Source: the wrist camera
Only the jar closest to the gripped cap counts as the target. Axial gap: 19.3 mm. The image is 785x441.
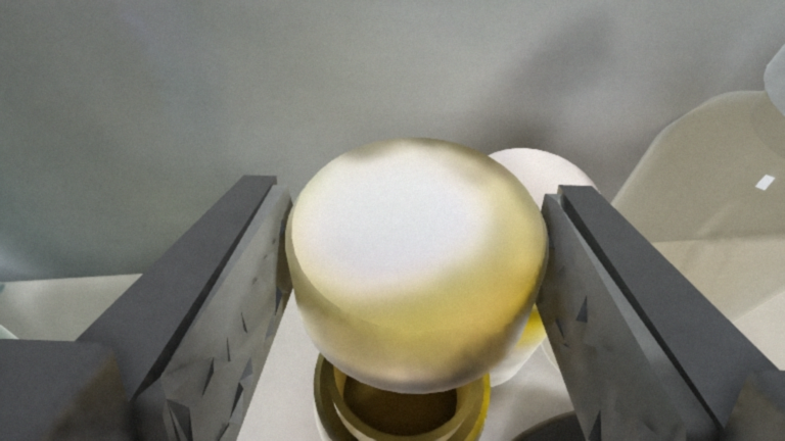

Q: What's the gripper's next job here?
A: Swing the gripped cap's rear end 8° to the near side, pivoting on its leading end. Move the gripped cap 4.9 mm to the near side. Then slide it straight on.
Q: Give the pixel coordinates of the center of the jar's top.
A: (404, 360)
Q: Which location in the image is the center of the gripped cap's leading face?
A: (412, 285)
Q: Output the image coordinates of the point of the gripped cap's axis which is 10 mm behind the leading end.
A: (415, 241)
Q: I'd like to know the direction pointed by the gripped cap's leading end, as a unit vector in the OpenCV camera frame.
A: [-0.01, 0.64, 0.76]
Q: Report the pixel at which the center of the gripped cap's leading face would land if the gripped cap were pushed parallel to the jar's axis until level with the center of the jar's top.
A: (407, 332)
